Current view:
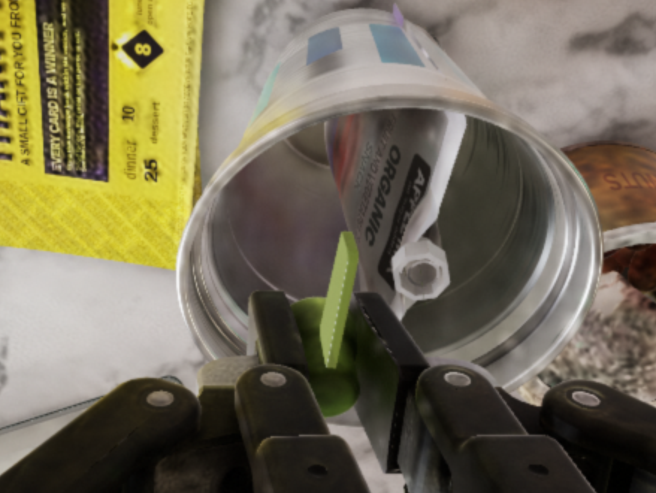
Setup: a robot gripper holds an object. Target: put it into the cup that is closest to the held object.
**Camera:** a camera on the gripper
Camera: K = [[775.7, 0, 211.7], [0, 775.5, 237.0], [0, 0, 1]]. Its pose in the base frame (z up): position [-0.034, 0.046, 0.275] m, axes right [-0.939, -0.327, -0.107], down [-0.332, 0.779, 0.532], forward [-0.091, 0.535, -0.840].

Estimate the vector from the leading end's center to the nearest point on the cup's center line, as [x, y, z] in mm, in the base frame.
[-16.0, -2.6, 0.0]
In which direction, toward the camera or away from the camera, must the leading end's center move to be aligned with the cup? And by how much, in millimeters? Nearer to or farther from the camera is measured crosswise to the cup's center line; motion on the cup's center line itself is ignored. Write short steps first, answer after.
Leading end at (314, 324), cup at (380, 288)
Gap along the axis ≈ 19.0 mm
Pushed straight in, it lands at (313, 274)
Its miss has a component of 17.5 px toward the camera
Scale that way ≈ 3.43 px/mm
Offset = 17.5 / 3.43 = 5.1 mm
Answer: Away, 5.1 mm
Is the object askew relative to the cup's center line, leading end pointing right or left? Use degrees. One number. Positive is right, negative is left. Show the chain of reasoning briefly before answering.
Leading end at (314, 324)
20 mm back along its center line: (325, 389)
If it were straight, that would be at (314, 388)
The difference has a component of 11.1 px right
At about 5.15 px/mm, that's 11.1 / 5.15 = 2.2 mm
Its rear end leans asin(2.2 / 20) = 6° that way, so its leading end points left
Answer: -6
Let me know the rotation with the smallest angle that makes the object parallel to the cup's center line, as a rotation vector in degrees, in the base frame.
[-2, 6, 0]
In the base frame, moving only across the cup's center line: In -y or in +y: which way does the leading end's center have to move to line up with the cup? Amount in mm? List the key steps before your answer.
Move right ≈ 15.4 mm, along [-0.89, -0.46, 0.00]
Move away from the camera ≈ 5.1 mm, along [-0.46, 0.89, 0.00]
y: 15.4 × -0.46 + 5.1 × 0.89 = -2.5 mm
Answer: -y, 2.5 mm
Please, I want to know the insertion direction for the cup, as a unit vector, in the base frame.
[0.00, 0.00, -1.00]
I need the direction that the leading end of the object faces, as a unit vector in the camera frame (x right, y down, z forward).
[0.00, -0.54, 0.84]
